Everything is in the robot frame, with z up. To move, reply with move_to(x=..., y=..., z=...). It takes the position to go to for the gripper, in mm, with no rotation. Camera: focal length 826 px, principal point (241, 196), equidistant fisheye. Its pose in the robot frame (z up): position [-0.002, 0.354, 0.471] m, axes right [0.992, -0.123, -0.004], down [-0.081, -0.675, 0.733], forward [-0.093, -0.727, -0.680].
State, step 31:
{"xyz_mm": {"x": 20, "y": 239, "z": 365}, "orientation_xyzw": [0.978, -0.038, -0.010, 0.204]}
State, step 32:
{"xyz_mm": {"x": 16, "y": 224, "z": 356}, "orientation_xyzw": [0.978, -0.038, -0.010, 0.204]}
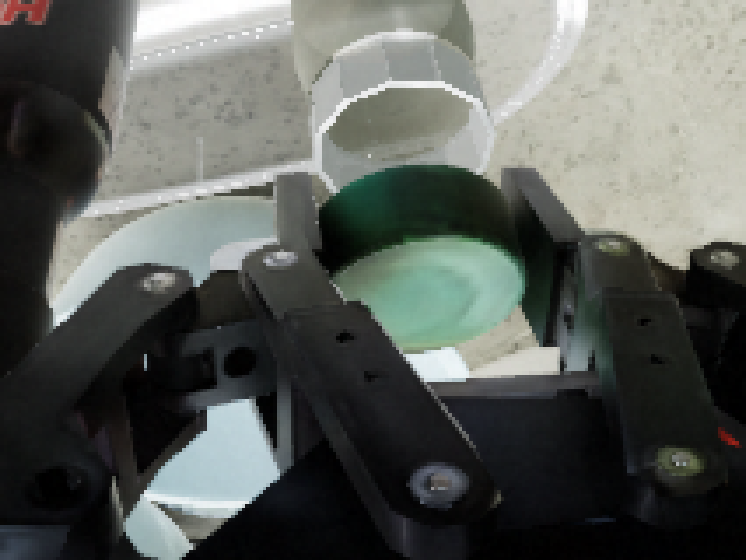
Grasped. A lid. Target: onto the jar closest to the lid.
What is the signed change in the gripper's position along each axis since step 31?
{"x": -4, "y": -15, "z": -9}

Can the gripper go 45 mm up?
move_to(x=16, y=224, z=401)
